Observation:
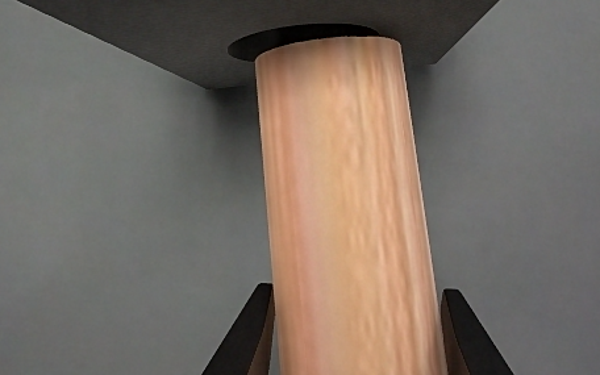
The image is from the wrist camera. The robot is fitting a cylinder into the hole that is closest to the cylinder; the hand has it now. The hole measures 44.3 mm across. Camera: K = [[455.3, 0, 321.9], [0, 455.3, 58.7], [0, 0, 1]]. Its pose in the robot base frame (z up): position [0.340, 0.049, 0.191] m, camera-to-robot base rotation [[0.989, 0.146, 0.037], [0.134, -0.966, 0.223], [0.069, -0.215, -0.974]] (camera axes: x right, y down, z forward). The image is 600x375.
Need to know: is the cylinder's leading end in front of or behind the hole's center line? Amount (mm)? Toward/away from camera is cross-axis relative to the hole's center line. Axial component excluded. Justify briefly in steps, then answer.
Leading end at [327, 54], hole at [304, 46]
Gap along the axis ≈ 2.4 mm
Pushed straight in, it lands at [326, 46]
Its miss has a component of 3.1 px away from the viewer
Scale that way ≈ 0.79 px/mm
Offset = 3.1 / 0.79 = 3.9 mm
=> behind, 3.9 mm
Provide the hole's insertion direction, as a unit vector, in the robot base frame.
[-0.24, 0.97, 0.00]
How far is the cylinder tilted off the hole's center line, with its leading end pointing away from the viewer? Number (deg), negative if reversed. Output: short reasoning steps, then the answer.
If it were straight, the cylinder would be seen about 77° from end-on
It's seen about 78° from end-on
Its back end leans 78 - 77 = 1° away from the viewer, so its leading end points toward the viewer
=> -1
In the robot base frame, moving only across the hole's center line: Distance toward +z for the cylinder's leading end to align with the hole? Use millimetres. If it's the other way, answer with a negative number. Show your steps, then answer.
Move to the right ≈ -6.7 mm, along [0.97, 0.24, 0.08]
Move away from the viewer ≈ -4.0 mm, along [0.08, 0.02, -1.00]
z: -6.7 × 0.08 + -4.0 × -1.0 = 3.5 mm
=> 3.5
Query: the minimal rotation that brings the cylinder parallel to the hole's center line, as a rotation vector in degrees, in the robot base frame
[-1, 0, 0]
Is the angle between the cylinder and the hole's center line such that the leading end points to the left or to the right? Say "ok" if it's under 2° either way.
ok
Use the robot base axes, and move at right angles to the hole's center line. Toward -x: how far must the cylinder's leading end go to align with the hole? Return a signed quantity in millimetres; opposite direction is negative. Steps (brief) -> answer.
Move to the right ≈ -6.7 mm, along [0.97, 0.24, 0.08]
Move away from the viewer ≈ -4.0 mm, along [0.08, 0.02, -1.00]
x: -6.7 × 0.97 + -4.0 × 0.08 = -6.8 mm
=> 6.8
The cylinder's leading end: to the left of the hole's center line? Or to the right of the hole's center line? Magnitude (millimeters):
right, 6.7 mm
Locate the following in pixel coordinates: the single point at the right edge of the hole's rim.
[379, 38]
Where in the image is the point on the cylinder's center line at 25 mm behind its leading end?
[337, 138]
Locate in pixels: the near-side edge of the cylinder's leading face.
[327, 37]
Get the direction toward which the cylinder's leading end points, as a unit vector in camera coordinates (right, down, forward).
[-0.11, -0.98, 0.19]
